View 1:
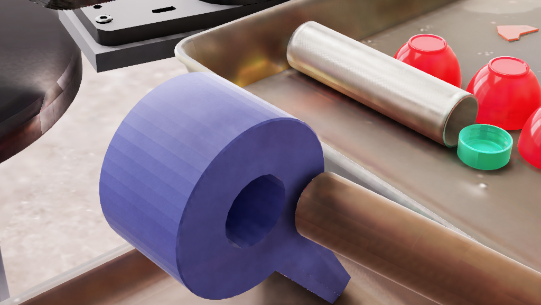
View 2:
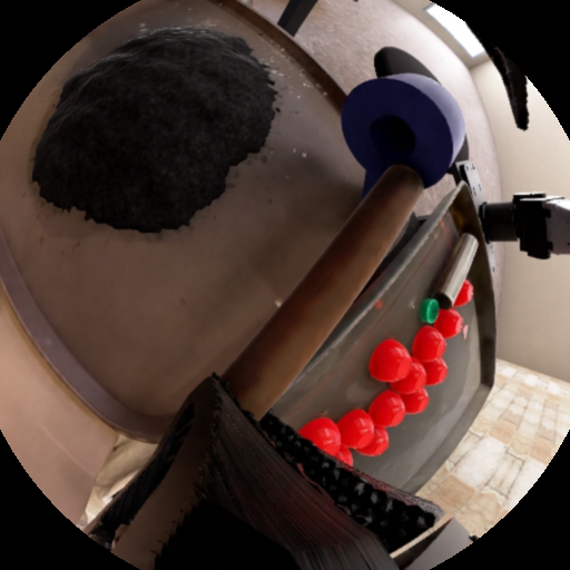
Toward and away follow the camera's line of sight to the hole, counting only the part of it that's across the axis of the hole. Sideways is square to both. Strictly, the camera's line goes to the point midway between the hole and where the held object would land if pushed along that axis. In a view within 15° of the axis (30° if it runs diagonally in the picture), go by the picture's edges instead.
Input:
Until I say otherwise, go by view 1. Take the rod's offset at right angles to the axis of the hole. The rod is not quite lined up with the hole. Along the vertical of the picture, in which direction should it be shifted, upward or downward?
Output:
Downward
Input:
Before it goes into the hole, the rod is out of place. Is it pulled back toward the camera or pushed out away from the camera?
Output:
Pushed out
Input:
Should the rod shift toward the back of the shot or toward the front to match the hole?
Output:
Toward the front
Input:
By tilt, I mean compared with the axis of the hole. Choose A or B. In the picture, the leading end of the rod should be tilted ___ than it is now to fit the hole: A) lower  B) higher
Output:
B
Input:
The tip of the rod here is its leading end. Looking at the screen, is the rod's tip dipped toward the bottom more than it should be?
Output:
Yes
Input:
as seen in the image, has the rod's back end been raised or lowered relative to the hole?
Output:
it's been raised.
